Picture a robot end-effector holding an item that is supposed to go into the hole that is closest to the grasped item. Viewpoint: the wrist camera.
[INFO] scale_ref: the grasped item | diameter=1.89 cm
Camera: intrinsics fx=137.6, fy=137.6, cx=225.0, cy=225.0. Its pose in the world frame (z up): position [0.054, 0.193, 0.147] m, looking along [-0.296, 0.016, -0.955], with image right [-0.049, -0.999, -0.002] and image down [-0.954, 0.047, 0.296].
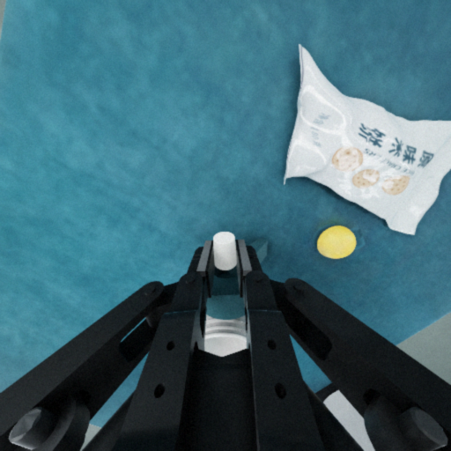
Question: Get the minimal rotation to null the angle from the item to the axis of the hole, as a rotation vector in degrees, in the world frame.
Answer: [0, 13, 0]
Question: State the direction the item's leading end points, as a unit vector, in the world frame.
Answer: [-0.97, 0.00, -0.23]
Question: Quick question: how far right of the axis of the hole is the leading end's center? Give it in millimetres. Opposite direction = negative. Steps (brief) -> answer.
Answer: Leading end at [225, 261], hole at [226, 269]
Gap along the axis ≈ 15.1 mm
Pushed straight in, it lands at [226, 277]
Its miss has a component of 0.1 px right
Scale that way ≈ 1.13 px/mm
Offset = 0.1 / 1.13 = 0.1 mm
So: 0.1
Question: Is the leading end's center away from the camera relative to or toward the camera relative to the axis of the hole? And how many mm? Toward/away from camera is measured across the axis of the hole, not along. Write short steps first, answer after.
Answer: Leading end at [225, 261], hole at [226, 269]
Gap along the axis ≈ 15.1 mm
Pushed straight in, it lands at [226, 277]
Its miss has a component of 7.5 px toward the camera
Scale that way ≈ 0.7 px/mm
Offset = 7.5 / 0.7 = 10.7 mm
So: toward, 10.7 mm
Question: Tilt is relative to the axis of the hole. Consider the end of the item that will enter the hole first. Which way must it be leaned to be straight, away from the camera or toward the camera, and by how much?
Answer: Toward the camera, 13°
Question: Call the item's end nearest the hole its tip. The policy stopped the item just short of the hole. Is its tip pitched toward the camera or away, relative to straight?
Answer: Its tip is pitched away from the camera.
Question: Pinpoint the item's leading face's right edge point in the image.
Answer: [237, 260]
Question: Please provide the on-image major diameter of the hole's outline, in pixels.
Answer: 27 px
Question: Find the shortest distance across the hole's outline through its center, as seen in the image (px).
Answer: 16 px
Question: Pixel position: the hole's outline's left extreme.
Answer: [212, 270]
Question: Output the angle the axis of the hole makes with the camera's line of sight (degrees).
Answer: 55 degrees
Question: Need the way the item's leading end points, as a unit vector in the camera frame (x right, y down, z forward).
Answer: [0.05, 0.86, 0.51]
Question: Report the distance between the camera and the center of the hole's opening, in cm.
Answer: 13.4 cm
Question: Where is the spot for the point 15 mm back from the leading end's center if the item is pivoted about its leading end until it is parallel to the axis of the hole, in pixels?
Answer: [224, 244]
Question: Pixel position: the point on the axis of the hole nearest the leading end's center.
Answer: [225, 255]
